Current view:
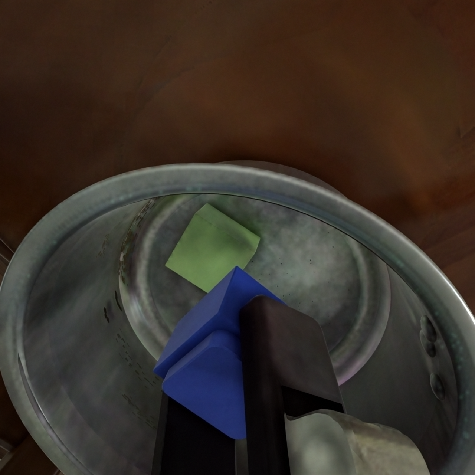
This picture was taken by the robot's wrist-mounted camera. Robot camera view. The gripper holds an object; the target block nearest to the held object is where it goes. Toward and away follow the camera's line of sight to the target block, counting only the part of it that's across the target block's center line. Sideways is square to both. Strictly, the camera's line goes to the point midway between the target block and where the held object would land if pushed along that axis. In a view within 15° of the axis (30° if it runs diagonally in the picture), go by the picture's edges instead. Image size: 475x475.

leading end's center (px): (246, 326)
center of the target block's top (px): (208, 259)
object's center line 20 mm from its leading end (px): (230, 384)
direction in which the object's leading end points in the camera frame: [0.22, -0.48, 0.85]
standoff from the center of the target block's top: 4.77 cm
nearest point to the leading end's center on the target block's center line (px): (168, 322)
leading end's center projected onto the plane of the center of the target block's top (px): (262, 260)
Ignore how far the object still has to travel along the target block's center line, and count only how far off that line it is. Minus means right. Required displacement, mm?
22.6 mm
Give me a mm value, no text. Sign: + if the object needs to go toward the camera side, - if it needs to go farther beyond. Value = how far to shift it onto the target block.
-11.0
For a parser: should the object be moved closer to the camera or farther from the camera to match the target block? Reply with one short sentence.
It should be moved farther from the camera.
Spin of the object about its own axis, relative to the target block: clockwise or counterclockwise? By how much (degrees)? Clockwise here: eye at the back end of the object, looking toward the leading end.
clockwise, 7.8 deg
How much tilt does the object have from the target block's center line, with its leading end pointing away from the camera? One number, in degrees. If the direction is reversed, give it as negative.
-8.2
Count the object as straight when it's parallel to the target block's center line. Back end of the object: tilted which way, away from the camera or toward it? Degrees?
Away from the camera, 8.2°
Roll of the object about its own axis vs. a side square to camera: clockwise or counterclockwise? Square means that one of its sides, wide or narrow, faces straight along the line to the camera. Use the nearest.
clockwise
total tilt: 8.2 deg
